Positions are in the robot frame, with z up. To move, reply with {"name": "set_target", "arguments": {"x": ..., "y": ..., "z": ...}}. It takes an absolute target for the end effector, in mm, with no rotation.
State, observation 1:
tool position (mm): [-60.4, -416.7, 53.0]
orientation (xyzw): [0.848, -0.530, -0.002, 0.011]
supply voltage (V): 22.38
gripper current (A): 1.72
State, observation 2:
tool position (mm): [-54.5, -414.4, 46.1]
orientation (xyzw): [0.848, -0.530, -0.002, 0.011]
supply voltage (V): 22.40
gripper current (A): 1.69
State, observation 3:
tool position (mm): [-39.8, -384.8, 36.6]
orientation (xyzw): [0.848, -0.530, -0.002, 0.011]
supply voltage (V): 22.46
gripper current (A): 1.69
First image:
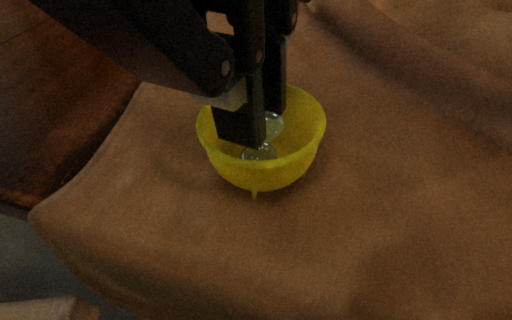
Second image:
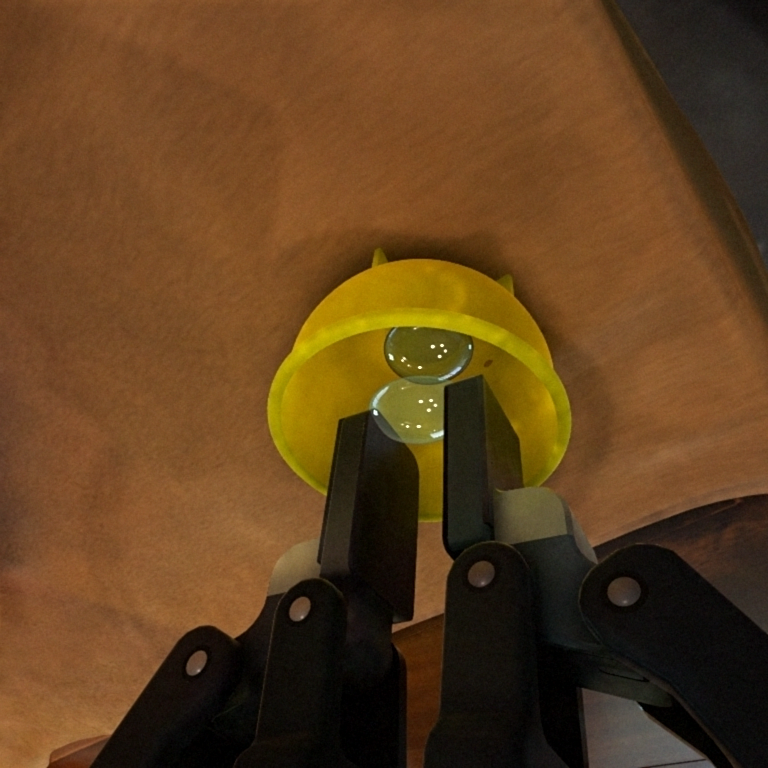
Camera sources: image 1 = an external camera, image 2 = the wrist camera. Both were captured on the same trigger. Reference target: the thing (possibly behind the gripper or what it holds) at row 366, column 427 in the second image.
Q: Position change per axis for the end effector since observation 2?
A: [14.7, 29.6, -9.5]
